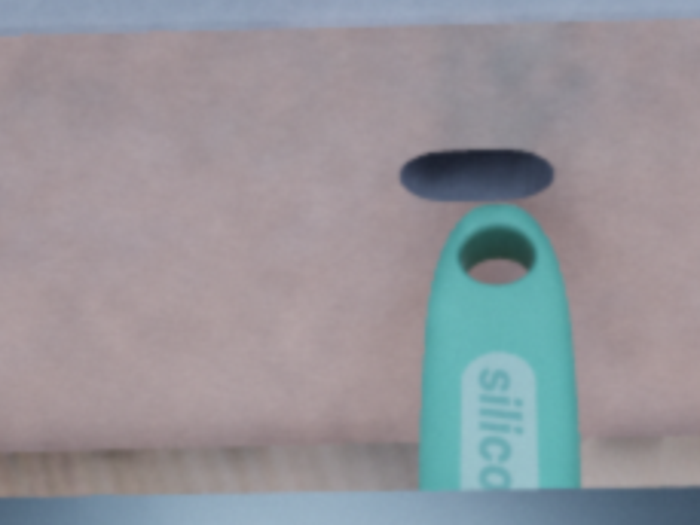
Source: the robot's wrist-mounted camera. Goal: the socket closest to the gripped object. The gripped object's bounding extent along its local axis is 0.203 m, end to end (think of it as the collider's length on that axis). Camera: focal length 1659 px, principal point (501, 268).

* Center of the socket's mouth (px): (476, 176)
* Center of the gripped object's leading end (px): (497, 211)
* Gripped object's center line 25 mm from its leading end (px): (499, 415)
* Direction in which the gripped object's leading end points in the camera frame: [-0.01, -0.79, 0.61]
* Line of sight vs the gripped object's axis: 50 deg
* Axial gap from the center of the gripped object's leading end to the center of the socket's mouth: 2.6 mm
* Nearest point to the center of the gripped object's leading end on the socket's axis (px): (477, 196)
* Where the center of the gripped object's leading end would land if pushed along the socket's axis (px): (496, 190)

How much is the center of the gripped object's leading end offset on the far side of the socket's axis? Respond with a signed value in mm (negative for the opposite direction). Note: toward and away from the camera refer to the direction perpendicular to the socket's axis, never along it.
2.7

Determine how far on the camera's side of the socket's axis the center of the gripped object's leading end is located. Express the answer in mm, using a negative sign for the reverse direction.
-2.7

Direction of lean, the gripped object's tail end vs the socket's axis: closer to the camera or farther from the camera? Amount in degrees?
Closer, 6 deg

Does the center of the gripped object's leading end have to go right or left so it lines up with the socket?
Left

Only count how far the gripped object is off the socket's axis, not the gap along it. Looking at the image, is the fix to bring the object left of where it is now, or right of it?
The fix is to bring it left.
